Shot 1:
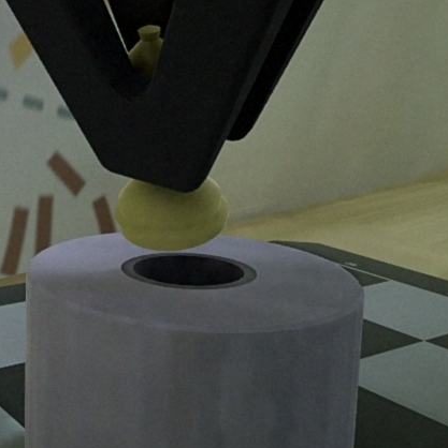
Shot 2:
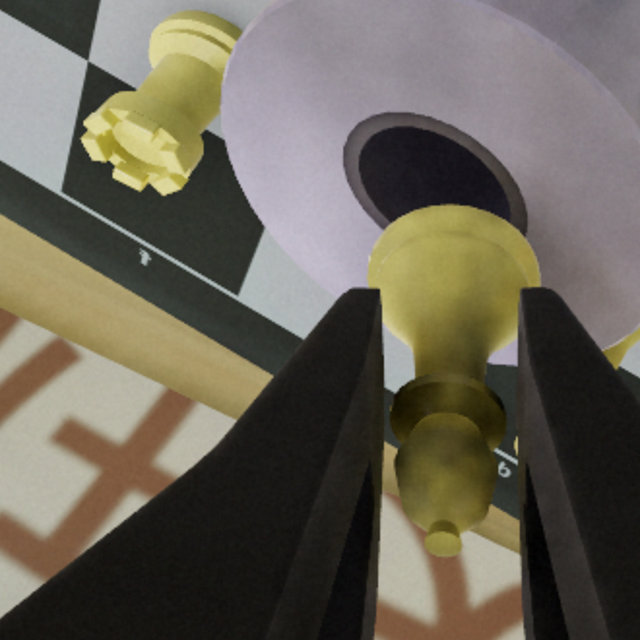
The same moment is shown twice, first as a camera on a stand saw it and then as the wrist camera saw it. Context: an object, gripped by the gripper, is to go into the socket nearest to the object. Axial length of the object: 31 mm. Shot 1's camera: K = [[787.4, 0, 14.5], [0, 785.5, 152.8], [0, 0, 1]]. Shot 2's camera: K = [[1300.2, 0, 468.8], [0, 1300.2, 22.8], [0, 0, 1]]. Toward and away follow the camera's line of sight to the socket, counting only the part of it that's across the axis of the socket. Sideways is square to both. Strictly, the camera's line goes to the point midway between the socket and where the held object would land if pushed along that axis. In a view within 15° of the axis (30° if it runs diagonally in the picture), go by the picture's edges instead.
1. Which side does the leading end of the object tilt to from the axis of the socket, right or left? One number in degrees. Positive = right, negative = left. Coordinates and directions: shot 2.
-18

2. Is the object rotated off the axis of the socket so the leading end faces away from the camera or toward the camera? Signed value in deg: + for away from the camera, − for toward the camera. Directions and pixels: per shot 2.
15

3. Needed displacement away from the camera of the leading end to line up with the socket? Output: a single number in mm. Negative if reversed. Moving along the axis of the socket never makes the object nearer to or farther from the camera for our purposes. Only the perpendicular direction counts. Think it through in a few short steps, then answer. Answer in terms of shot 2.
Shot 2: leading end at (454, 269), socket at (433, 192)
Shot 1: leading end at (171, 218), socket at (188, 269)
Let g be the gap along the axis, d the offset away from shot 2's camera, and s the offset to the right in shot 2
s ≈ 5.8 mm
In shot 2 it looks 5.3 mm out along the axis: 0.75 g + 0.66 d - 0.02 s = 5.3
In shot 1 it looks -2.7 mm across the axis (right is positive): -0.64 d - 0.77 s = -2.7
Solving: g = 9.6 mm, d = -2.8 mm
Final answer: 2.8

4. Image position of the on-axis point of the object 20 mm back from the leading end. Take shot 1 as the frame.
(162, 102)

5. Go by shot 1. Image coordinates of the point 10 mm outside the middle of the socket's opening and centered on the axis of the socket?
(190, 208)

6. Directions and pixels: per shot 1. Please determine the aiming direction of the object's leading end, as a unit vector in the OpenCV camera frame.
[0.16, 0.85, 0.50]

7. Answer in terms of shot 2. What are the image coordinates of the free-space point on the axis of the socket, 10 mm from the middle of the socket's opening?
(392, 257)

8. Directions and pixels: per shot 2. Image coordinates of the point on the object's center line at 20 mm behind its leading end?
(453, 426)

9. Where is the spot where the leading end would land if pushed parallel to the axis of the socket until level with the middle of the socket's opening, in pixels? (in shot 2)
(489, 205)

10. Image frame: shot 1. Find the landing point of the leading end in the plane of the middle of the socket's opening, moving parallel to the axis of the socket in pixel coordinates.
(169, 279)
